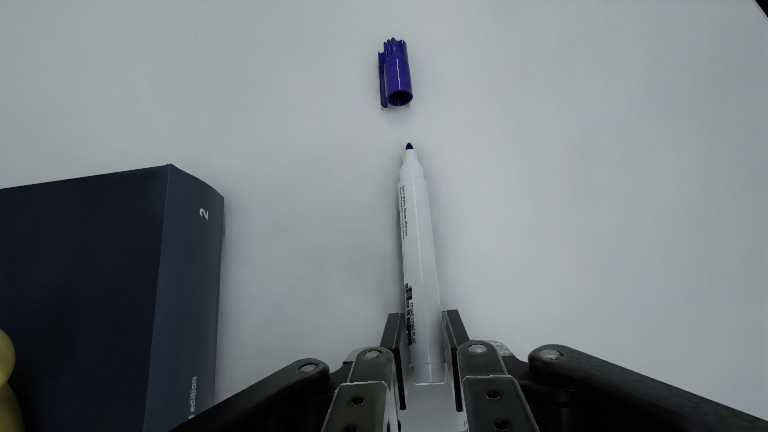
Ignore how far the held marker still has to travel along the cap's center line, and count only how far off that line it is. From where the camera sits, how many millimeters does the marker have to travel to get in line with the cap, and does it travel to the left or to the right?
2.7 mm, to the left

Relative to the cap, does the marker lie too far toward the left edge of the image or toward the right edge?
It lies too far toward the right edge.

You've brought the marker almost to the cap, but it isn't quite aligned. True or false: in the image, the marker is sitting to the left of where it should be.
False

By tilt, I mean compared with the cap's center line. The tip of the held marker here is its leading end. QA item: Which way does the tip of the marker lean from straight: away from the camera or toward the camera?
The tip leans 12° away from the camera.

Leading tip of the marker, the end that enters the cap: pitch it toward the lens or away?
Toward the lens

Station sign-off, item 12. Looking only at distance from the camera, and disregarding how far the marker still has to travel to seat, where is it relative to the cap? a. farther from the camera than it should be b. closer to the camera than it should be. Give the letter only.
a
